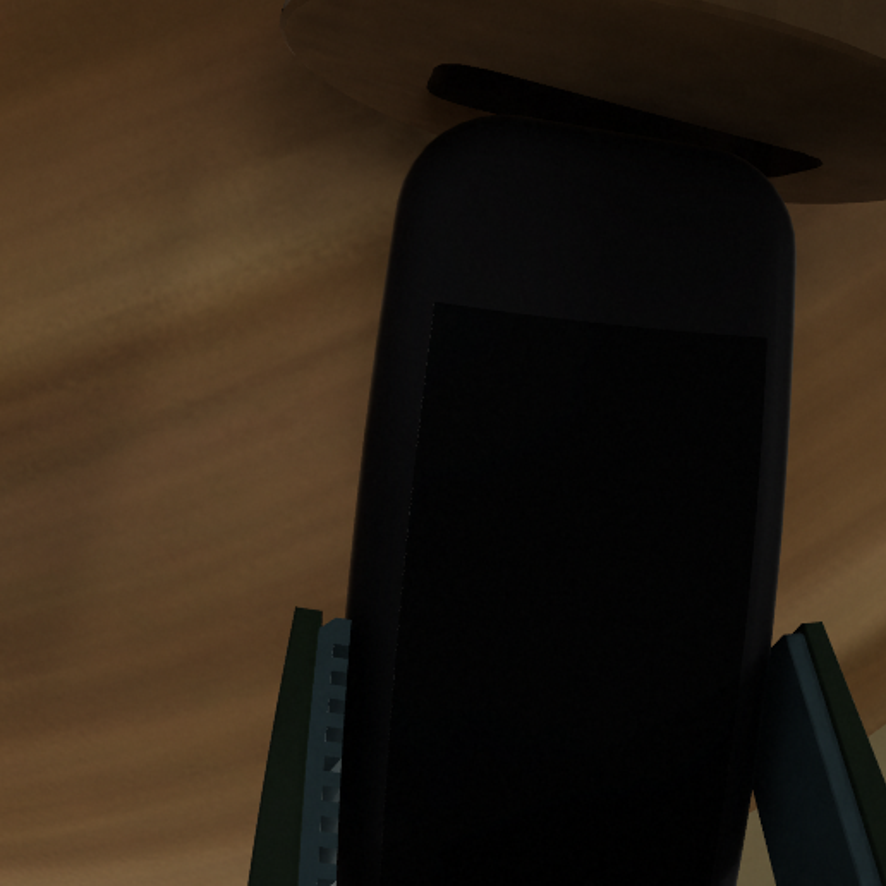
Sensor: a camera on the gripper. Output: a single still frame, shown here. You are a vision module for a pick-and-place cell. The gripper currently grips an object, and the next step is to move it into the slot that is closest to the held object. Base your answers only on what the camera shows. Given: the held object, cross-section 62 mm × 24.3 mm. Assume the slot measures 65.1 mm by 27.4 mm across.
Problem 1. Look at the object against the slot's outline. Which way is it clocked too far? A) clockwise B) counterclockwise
B
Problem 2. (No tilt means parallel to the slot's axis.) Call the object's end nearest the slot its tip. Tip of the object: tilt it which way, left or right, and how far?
6.0° to the right
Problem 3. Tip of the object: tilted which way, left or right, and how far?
6.0° to the left
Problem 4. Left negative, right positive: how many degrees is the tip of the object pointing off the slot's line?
-6.0°
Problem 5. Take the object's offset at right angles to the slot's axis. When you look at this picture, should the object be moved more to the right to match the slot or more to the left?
right
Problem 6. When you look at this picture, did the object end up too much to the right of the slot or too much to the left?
left
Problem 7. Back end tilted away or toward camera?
toward
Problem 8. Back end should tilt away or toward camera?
away
